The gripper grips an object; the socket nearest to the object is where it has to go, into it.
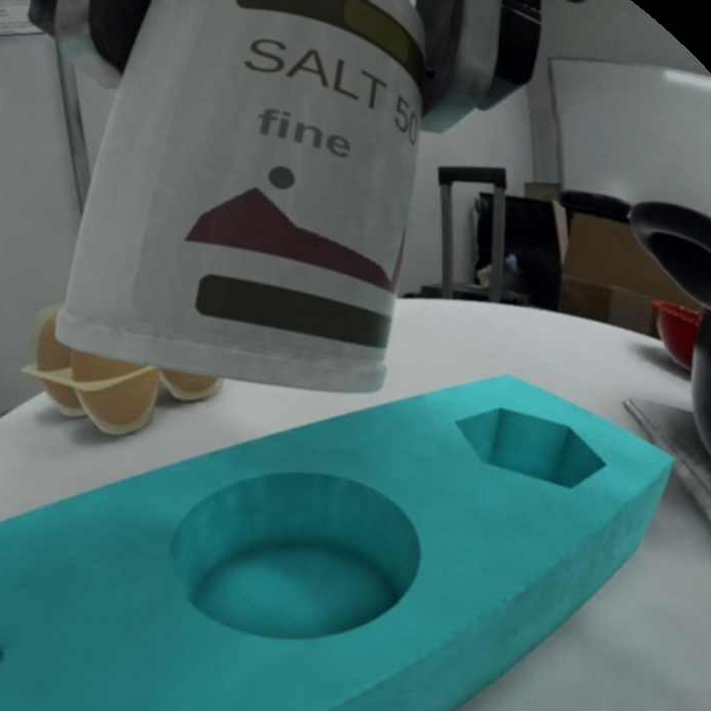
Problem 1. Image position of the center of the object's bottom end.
(220,348)
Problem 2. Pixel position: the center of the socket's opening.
(294,538)
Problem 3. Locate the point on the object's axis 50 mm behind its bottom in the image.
(280,33)
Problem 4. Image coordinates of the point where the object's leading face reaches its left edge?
(66,330)
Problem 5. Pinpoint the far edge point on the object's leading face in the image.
(223,334)
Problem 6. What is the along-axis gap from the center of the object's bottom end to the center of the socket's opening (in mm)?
36.4 mm
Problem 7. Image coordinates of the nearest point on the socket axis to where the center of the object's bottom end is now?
(284,339)
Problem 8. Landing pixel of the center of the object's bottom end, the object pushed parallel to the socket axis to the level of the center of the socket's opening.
(244,549)
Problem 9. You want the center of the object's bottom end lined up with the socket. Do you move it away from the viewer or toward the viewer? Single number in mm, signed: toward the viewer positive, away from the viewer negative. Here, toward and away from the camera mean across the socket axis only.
-2.4
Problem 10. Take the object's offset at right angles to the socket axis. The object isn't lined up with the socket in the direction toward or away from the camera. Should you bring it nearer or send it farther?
Farther
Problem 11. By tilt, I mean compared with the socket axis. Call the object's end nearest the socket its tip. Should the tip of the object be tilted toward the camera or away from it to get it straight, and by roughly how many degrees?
Away from the camera, 9°
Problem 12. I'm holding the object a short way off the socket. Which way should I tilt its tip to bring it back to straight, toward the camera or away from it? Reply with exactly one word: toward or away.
away
